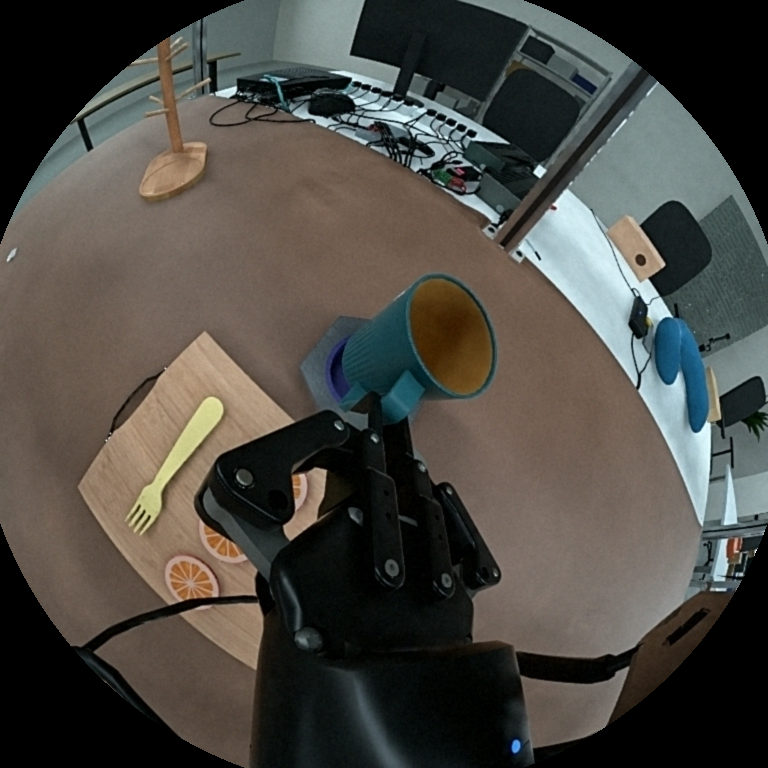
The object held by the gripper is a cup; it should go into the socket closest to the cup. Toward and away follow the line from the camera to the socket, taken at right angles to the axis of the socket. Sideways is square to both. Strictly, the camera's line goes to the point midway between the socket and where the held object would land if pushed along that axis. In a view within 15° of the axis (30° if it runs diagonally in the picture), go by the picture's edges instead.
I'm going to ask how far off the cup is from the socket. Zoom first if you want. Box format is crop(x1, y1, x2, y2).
crop(290, 210, 510, 430)
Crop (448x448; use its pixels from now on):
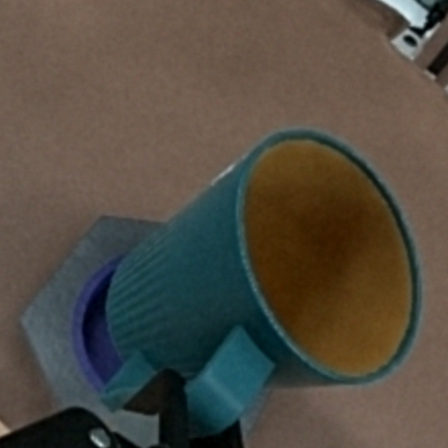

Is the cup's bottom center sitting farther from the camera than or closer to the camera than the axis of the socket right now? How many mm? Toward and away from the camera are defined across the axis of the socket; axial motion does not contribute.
farther, 2.8 mm

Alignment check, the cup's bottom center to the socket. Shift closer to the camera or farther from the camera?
closer

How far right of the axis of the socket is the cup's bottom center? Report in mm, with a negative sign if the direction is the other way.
1.7

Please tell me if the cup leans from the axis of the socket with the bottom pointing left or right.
left

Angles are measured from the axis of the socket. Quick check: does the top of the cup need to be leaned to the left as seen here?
Yes.

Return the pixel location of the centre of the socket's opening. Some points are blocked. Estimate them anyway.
(164, 331)

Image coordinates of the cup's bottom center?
(177, 317)

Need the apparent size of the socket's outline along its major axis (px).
164 px

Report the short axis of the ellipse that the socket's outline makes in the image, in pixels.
151 px

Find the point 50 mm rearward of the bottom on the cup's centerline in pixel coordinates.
(248, 288)

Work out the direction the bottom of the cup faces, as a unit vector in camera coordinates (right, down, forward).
[-0.53, 0.16, 0.83]

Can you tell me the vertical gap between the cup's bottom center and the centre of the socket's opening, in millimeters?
13.9 mm

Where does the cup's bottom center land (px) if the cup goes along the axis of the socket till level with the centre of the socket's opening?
(170, 328)
